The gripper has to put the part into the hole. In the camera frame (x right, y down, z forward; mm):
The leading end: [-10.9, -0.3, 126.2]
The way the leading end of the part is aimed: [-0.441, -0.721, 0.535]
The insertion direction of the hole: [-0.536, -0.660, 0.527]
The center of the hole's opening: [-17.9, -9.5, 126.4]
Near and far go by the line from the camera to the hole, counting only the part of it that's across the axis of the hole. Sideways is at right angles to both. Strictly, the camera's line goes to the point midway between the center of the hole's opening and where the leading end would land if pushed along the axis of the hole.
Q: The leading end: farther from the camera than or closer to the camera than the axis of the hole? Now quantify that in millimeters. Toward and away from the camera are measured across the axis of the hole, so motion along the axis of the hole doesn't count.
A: Farther, 6 mm
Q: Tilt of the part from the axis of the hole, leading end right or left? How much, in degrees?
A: Right, 6°
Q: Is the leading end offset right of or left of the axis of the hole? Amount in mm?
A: 0 mm
